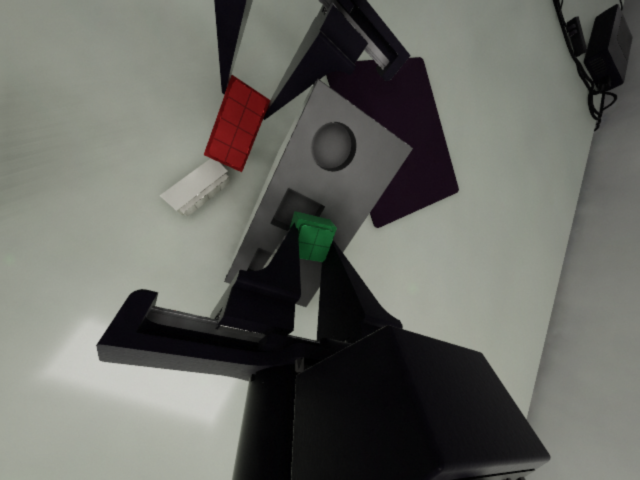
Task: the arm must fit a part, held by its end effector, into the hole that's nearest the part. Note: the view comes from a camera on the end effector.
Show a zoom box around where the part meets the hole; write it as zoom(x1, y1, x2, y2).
zoom(230, 160, 360, 290)
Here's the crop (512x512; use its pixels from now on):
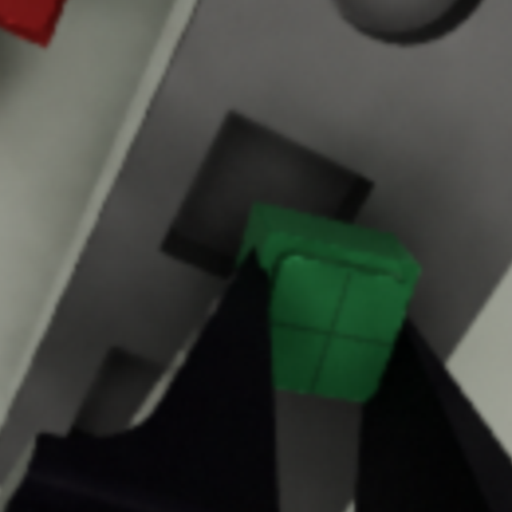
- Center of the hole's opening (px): (267, 217)
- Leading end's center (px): (304, 286)
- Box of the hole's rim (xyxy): [158, 108, 375, 312]
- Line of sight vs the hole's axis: 21 degrees
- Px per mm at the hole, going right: 4.8
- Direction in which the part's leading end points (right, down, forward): [-0.25, -0.40, 0.88]
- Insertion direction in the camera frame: [-0.14, -0.46, 0.88]
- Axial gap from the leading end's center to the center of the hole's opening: 0.4 cm
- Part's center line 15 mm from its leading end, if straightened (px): (312, 319)
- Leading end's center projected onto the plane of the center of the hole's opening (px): (303, 279)
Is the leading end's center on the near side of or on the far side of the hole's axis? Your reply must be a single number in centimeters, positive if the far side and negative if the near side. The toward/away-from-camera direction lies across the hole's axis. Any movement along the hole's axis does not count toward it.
+1.6
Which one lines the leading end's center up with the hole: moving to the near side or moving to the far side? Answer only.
Near side
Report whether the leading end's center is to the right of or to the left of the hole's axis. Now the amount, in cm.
0.5 cm right
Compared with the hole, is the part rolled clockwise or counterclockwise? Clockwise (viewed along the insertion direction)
Counterclockwise
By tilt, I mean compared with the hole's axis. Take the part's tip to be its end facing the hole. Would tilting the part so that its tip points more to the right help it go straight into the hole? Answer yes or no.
yes
